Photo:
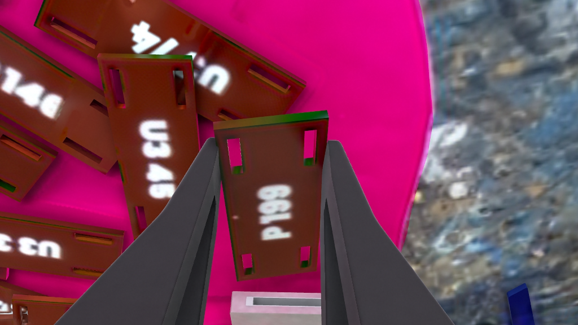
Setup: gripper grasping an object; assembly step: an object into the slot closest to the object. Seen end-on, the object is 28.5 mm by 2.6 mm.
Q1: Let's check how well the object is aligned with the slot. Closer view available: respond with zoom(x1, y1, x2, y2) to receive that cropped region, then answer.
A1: zoom(140, 25, 440, 325)
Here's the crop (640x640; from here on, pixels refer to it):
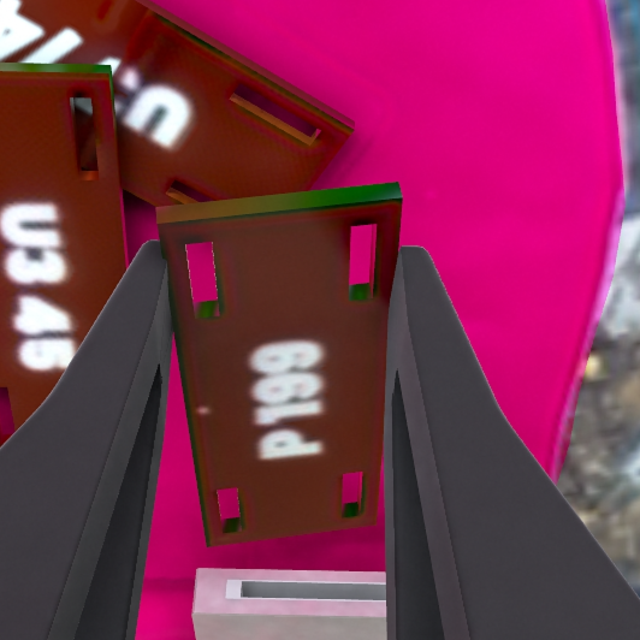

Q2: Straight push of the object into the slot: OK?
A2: No. Tilt the object's back end 4 degrees to the far side, pivoting on its leading end. Twist it 10 degrees clockwise, as seen from its back end. Shift the object 0.5 cm right and 0.2 cm to the far side. Then guide it straight in.

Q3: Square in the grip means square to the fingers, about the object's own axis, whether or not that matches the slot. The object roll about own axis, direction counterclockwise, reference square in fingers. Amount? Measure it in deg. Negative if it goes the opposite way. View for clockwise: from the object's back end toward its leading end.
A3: 10

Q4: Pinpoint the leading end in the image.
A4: [291, 529]

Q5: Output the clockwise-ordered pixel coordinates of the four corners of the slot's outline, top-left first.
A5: [241, 581], [400, 584], [400, 600], [240, 597]

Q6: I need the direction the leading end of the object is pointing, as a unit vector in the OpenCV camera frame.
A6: [0.00, 0.62, 0.78]

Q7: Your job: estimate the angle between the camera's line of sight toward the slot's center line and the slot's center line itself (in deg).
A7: 29

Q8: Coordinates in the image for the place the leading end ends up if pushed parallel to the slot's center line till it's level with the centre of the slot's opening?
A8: [293, 601]
